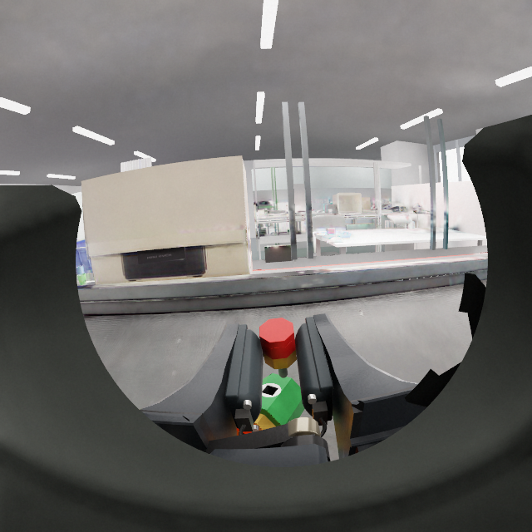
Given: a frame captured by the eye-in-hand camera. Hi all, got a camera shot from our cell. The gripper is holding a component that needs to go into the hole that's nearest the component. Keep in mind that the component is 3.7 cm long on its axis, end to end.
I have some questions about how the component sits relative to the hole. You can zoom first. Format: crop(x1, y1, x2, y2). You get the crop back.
crop(240, 300, 350, 410)
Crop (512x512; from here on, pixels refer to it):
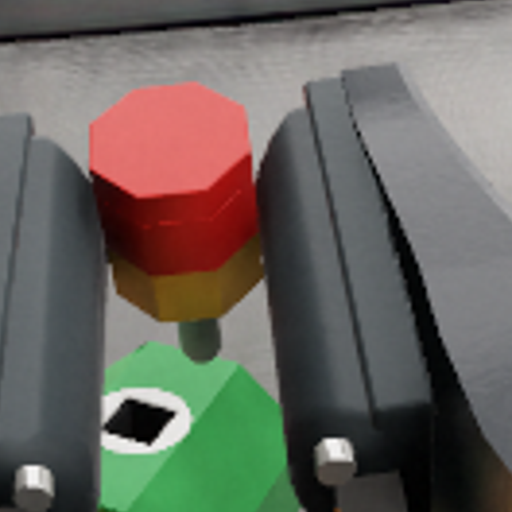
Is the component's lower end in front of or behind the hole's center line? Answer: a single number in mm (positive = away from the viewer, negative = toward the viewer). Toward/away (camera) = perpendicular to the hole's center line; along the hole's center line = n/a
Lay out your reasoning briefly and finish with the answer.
Lower end at (202, 353), hole at (138, 419)
Gap along the axis ≈ 9.9 mm
Pushed straight in, it lands at (205, 415)
Its miss has a component of 0.4 px away from the viewer
Scale that way ≈ 5.01 px/mm
Offset = 0.4 / 5.01 = 0.1 mm
=> 0.1
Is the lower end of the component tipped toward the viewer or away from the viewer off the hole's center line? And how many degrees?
away, 17°
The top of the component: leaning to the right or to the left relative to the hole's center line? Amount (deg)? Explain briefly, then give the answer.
Lower end at (202, 353)
30 mm back along its center line: (175, 184)
If it were straight, that would be at (193, 133)
The difference has a component of 22.3 px to the left
At about 9.44 px/mm, that's 22.3 / 9.44 = 2.4 mm
Its top leans asin(2.4 / 30) = 5° that way, so its lower end points to the right
=> left, 5°
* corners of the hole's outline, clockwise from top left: (128, 398), (175, 411), (149, 442), (101, 428)
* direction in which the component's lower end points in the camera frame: [0.14, 0.86, 0.50]
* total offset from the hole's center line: 8.2 mm
